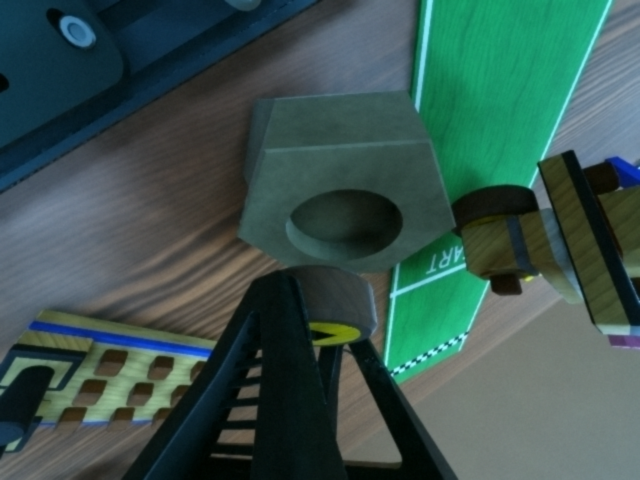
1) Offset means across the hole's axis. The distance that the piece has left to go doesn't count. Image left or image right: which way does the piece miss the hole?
Image left

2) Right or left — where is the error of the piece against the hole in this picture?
Left

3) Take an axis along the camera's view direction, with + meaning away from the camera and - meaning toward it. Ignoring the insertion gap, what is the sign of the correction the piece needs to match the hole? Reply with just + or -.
-

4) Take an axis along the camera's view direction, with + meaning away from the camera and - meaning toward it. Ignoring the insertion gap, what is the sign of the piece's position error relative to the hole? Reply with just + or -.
+
